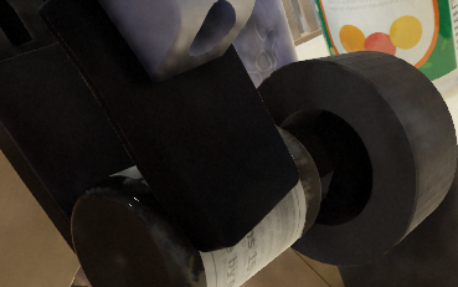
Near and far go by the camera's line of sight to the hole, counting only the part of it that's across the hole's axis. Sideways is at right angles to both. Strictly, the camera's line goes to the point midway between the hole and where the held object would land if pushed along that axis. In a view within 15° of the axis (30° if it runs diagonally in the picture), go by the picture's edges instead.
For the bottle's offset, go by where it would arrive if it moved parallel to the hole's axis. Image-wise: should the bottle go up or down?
Down
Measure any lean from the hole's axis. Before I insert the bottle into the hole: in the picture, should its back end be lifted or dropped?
Lifted
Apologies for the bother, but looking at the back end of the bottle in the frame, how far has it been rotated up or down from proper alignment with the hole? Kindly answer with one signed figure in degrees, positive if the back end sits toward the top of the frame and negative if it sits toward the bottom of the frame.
-3.7°
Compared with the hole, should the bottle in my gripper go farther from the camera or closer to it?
It should go closer to the camera.
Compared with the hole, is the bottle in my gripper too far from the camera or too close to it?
It's too far from the camera.
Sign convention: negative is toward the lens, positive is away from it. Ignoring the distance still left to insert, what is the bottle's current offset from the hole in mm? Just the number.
2
